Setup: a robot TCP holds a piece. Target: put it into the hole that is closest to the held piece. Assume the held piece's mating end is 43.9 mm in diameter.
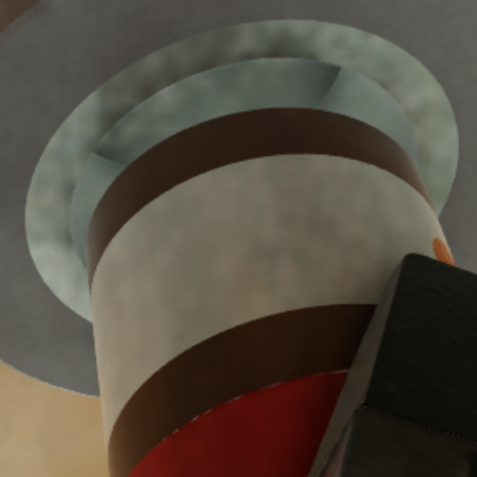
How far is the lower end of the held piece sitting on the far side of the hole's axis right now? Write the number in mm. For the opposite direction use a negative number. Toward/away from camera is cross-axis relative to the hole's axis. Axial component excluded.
-0.5
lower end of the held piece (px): (255, 226)
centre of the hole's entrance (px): (247, 199)
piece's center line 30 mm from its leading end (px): (303, 420)
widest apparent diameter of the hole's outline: 358 px
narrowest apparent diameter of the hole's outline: 246 px
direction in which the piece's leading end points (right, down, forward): [-0.16, -0.65, 0.74]
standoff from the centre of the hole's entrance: 5.5 mm
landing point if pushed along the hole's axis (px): (245, 197)
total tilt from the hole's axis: 3.8°
